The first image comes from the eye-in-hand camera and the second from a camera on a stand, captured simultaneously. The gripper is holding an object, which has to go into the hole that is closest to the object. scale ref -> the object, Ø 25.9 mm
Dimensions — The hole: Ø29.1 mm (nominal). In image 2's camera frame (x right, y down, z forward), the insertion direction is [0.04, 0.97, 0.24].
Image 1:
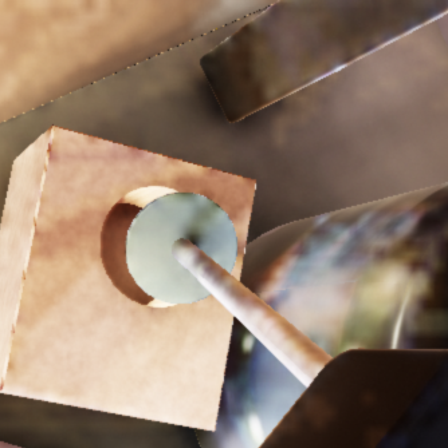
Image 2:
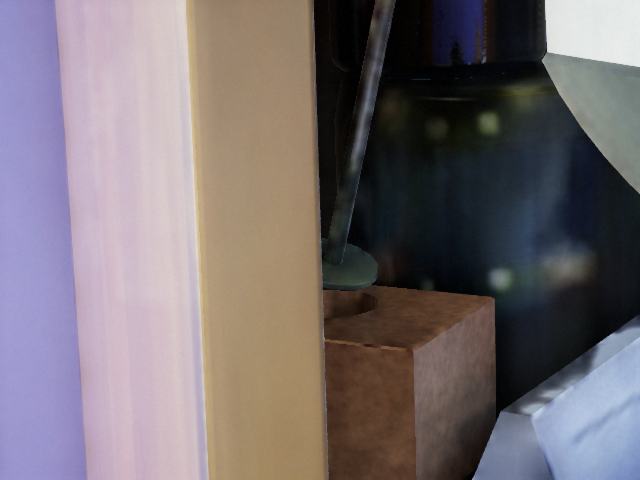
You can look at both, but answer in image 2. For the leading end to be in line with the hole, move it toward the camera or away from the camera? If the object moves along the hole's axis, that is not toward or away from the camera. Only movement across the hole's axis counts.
toward

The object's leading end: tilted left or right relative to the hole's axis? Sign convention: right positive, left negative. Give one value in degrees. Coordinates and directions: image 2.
-12.0

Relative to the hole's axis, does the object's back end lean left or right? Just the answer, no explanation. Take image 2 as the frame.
right

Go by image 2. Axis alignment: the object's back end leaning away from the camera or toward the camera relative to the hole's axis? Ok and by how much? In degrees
toward, 14.8°

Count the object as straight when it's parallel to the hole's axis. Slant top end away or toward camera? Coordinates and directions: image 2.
away
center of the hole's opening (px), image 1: (158, 246)
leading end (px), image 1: (180, 247)
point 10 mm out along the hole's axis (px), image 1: (173, 242)
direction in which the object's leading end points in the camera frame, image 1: [-0.12, -0.19, 0.97]
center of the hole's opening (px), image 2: (327, 303)
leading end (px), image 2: (331, 267)
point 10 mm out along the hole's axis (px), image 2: (325, 268)
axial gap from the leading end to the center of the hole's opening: 10.1 mm
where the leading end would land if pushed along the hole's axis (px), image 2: (333, 302)
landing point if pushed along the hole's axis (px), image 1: (164, 251)
